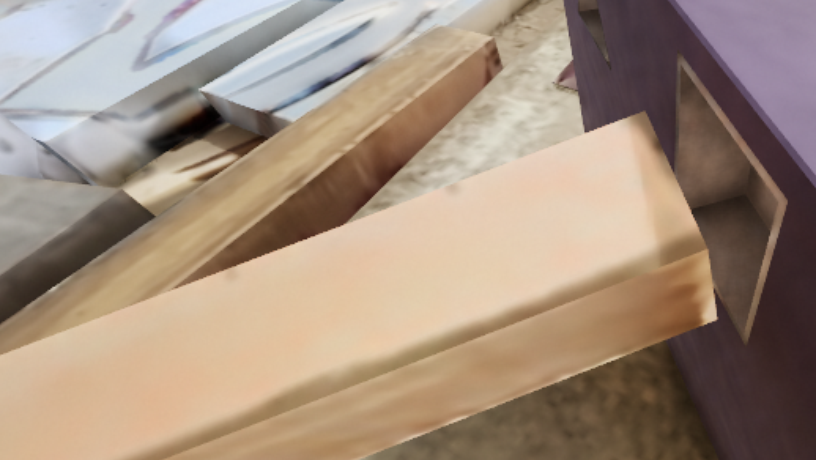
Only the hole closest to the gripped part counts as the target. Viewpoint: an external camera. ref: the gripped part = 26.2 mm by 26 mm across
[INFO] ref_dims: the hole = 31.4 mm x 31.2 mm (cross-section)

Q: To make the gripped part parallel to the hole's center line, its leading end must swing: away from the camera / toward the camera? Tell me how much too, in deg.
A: 10.9° away

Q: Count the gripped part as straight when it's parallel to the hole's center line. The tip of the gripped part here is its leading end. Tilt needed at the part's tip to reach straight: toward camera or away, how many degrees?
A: Away, 10.9°
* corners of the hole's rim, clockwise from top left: (680, 64), (778, 201), (743, 335), (676, 213)
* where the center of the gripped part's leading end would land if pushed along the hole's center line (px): (710, 216)
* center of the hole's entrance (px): (714, 208)

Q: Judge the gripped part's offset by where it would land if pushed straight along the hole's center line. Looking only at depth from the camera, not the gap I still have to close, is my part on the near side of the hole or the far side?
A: It's on the far side.

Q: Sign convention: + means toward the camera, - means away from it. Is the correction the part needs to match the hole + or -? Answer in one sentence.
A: The correction is +.
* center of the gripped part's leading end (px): (684, 224)

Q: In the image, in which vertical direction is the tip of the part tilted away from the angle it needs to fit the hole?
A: Up

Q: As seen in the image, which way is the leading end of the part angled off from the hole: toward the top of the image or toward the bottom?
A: top
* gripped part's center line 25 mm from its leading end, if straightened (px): (535, 266)
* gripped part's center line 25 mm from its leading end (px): (543, 278)

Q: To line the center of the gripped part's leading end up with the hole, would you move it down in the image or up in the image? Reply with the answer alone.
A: up

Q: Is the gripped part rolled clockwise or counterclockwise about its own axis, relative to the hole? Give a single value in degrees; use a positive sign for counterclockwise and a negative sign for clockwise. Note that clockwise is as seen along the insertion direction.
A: -7.8

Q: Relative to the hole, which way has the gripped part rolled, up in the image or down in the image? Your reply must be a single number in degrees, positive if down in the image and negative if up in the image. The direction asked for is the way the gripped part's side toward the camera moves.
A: 7.8
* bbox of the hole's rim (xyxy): [676, 64, 778, 335]
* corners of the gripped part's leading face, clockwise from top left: (645, 110), (707, 248), (717, 319), (669, 208)
